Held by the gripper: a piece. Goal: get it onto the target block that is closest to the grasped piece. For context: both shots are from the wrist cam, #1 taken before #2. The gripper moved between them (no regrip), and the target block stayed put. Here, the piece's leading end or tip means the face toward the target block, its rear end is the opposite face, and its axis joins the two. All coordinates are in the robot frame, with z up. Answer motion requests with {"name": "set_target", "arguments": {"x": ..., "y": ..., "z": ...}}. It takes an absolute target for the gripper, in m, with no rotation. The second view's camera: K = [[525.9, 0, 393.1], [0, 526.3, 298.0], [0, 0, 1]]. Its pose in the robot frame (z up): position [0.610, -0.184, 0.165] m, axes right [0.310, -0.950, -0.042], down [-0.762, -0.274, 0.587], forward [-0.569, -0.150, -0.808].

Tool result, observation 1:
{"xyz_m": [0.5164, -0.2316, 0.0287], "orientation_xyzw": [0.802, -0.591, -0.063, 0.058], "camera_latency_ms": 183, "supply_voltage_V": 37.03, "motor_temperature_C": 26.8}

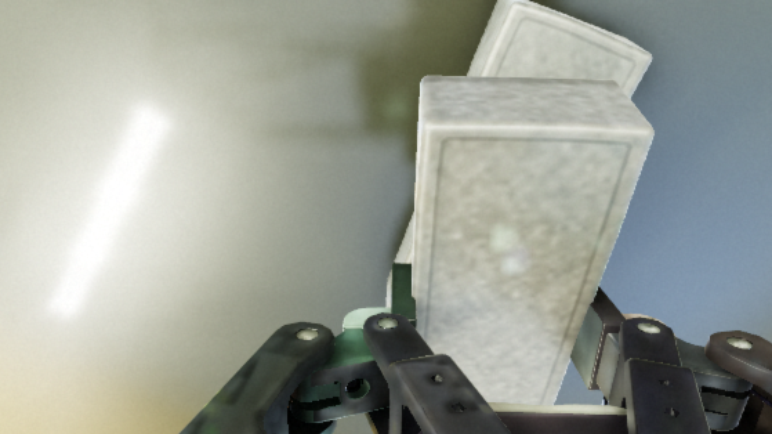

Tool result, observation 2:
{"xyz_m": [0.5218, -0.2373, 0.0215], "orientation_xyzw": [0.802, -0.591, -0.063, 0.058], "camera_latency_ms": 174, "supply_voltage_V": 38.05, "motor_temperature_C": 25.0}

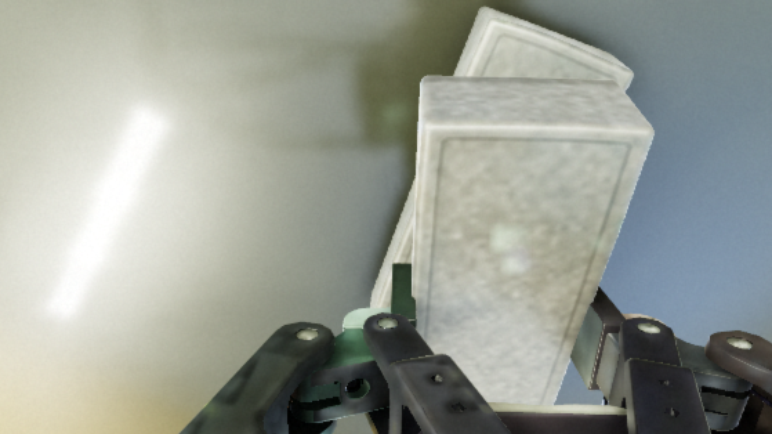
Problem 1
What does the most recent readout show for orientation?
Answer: [0.802, -0.591, -0.063, 0.058]

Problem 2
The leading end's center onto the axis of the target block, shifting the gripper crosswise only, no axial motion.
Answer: {"name": "set_target", "arguments": {"x": 0.5259, "y": -0.2360, "z": 0.0215}}

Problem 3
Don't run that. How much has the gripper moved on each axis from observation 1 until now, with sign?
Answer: [0.0054, -0.0057, -0.0072]

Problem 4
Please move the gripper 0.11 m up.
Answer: {"name": "set_target", "arguments": {"x": 0.5218, "y": -0.2373, "z": 0.1315}}
